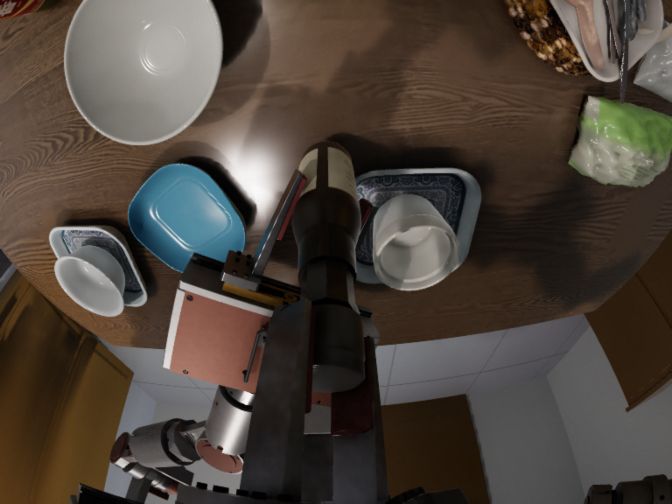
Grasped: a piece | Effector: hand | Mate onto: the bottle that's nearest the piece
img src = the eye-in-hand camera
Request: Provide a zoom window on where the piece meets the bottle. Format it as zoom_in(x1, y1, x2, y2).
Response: zoom_in(270, 260, 410, 400)
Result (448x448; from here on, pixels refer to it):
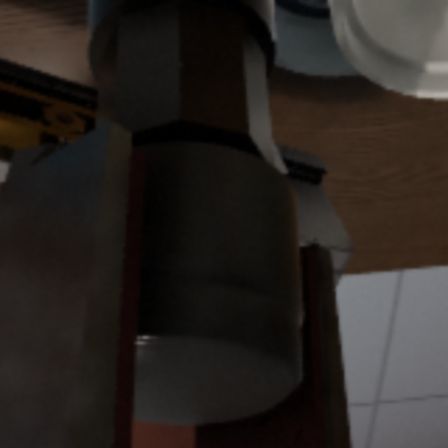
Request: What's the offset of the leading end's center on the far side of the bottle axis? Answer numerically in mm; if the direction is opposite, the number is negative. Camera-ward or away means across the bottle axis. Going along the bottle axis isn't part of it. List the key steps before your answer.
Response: Leading end at (183, 207), bottle at (184, 178)
Gap along the axis ≈ 5.3 mm
Pushed straight on, it lands at (182, 177)
Its miss has a component of 1.1 px closer to the camera
Scale that way ≈ 4.23 px/mm
Offset = 1.1 / 4.23 = 0.3 mm
So: -0.3
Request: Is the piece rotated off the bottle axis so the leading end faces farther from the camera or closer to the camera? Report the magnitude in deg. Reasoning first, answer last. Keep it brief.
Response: Leading end at (183, 207)
20 mm back along its center line: (181, 338)
If it were straight, that would be at (186, 334)
The difference has a component of 3.9 px farther from the camera
At about 3.63 px/mm, that's 3.9 / 3.63 = 1.1 mm
Its back end leans asin(1.1 / 20) = 3° that way, so its leading end points closer to the camera
So: closer, 3°
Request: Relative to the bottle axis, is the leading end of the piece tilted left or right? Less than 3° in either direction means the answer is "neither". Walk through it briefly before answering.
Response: Leading end at (183, 207)
20 mm back along its center line: (181, 338)
If it were straight, that would be at (186, 334)
The difference has a component of 4.9 px left
At about 7.93 px/mm, that's 4.9 / 7.93 = 0.6 mm
Its back end leans asin(0.6 / 20) = 2° that way, so its leading end points right
So: neither
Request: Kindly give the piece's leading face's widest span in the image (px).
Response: 225 px
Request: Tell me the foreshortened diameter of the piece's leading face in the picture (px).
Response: 120 px
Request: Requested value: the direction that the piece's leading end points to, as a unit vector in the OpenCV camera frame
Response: [0.00, -0.70, 0.71]
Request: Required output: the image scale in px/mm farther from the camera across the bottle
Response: 4.2
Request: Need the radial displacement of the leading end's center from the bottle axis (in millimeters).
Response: 0.3 mm
